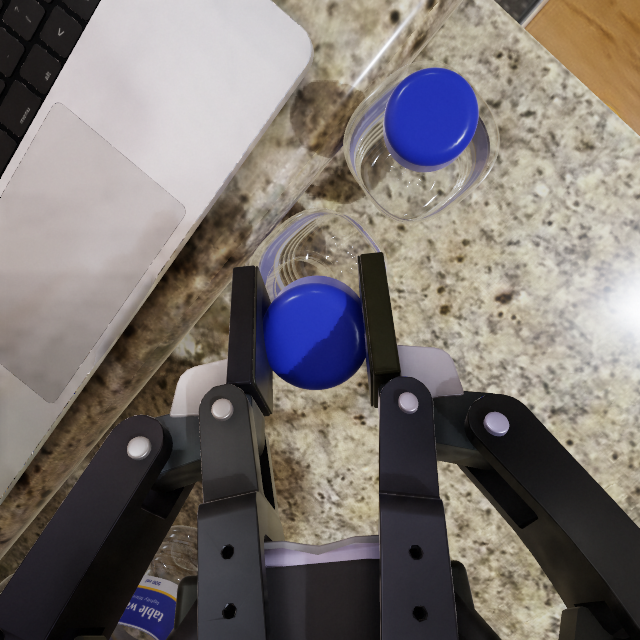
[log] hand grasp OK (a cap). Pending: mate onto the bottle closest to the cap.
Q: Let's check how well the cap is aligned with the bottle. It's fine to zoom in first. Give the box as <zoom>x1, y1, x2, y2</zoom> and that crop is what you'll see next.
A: <zoom>220, 180, 420, 380</zoom>
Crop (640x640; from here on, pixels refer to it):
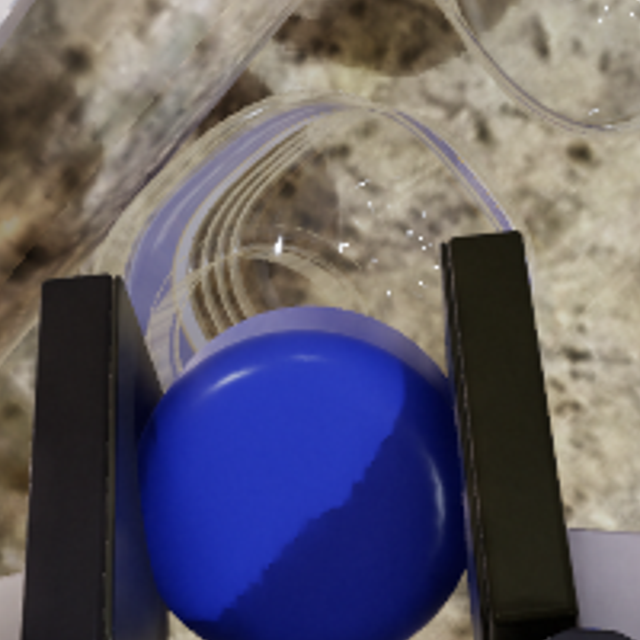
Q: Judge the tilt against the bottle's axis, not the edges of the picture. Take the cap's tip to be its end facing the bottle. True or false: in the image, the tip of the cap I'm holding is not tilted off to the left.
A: False
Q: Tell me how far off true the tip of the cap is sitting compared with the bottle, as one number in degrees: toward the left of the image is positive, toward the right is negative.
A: 6°
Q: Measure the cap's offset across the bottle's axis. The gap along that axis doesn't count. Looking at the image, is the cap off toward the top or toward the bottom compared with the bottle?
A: It's off toward the bottom of the image.
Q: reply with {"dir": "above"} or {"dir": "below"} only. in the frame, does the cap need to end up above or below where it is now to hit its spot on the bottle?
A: {"dir": "above"}
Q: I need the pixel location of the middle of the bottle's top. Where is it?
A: (246, 365)
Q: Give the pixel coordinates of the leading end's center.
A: (312, 465)
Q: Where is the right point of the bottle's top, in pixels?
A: (354, 367)
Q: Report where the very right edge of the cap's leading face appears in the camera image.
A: (473, 466)
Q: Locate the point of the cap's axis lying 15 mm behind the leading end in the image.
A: (303, 501)
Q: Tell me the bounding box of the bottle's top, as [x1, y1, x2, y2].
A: [142, 258, 352, 469]
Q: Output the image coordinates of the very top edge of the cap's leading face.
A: (312, 305)
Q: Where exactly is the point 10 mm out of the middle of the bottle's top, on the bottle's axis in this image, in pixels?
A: (229, 378)
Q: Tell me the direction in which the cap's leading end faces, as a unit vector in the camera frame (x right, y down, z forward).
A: [0.05, -0.20, 0.98]
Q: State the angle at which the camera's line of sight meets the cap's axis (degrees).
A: 13
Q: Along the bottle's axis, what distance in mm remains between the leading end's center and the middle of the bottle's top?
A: Hard to tell from nearly end-on: about 23 to 42 mm. A look from the side would help.
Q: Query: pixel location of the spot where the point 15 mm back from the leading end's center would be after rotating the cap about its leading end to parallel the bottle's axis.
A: (287, 500)
